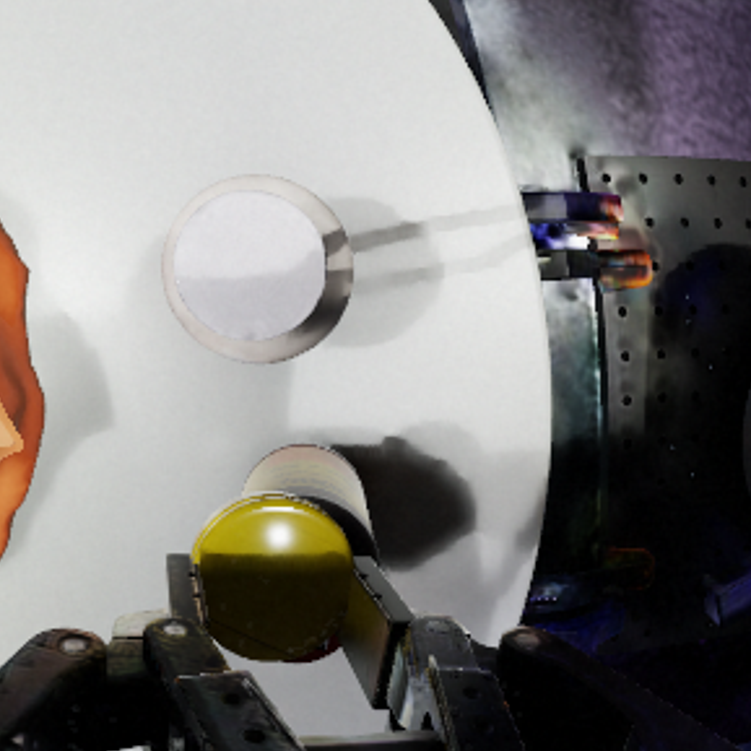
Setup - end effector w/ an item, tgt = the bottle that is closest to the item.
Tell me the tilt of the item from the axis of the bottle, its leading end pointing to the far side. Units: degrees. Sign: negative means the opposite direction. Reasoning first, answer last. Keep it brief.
Leading end at (266, 569)
10 mm back along its center line: (272, 579)
If it were straight, that would be at (263, 585)
The difference has a component of 6.4 px to the near side
At about 3.83 px/mm, that's 6.4 / 3.83 = 1.7 mm
Its back end leans asin(1.7 / 10) = 10° that way, so its leading end points to the far side
Answer: 10
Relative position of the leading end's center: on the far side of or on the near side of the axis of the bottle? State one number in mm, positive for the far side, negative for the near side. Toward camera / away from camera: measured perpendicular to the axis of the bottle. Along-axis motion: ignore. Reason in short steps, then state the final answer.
Leading end at (266, 569), bottle at (296, 611)
Gap along the axis ≈ 7.5 mm
Pushed straight on, it lands at (268, 558)
Its miss has a component of 49.3 px to the near side
Scale that way ≈ 3.44 px/mm
Offset = 49.3 / 3.44 = 14.3 mm
Answer: -14.3
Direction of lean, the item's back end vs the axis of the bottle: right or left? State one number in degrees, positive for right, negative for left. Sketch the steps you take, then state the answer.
Leading end at (266, 569)
10 mm back along its center line: (272, 579)
If it were straight, that would be at (263, 585)
The difference has a component of 7.9 px right
At about 4.14 px/mm, that's 7.9 / 4.14 = 1.9 mm
Its back end leans asin(1.9 / 10) = 11° that way, so its leading end points left
Answer: 11
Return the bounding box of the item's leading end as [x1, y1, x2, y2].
[188, 491, 342, 643]
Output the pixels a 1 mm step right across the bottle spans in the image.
3.7
